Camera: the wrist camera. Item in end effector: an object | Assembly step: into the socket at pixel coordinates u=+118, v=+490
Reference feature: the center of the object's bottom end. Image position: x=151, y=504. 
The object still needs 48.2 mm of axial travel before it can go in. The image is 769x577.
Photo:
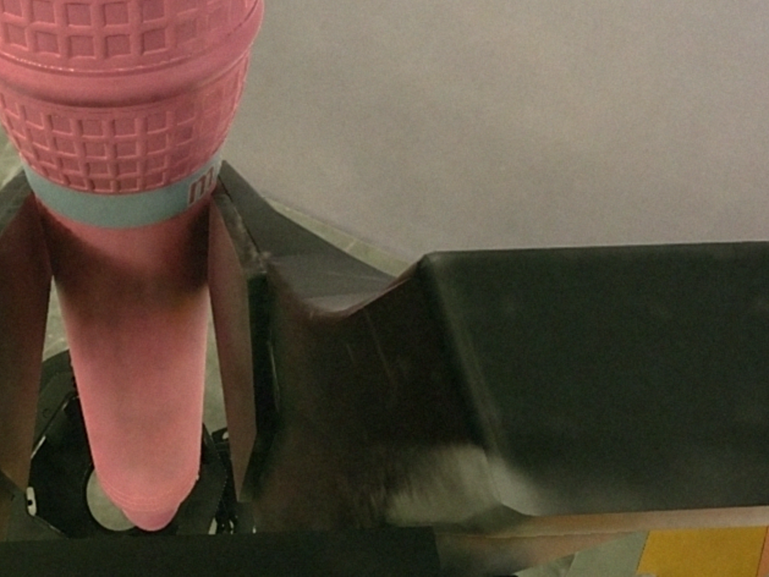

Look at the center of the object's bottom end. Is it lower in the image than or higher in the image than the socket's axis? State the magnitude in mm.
11 mm lower

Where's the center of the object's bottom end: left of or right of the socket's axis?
Right

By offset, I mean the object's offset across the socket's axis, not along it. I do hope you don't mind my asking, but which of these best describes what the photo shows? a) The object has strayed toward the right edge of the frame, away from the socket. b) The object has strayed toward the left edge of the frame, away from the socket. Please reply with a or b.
a

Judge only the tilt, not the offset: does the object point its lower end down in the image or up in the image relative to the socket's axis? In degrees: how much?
13° down

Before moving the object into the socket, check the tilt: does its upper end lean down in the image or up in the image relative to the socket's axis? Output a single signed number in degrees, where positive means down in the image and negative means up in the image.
-13

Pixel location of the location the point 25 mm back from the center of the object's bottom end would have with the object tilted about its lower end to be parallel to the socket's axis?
x=150, y=494

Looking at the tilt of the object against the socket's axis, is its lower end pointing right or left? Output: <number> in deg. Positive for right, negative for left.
1

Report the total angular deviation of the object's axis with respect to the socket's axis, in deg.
13
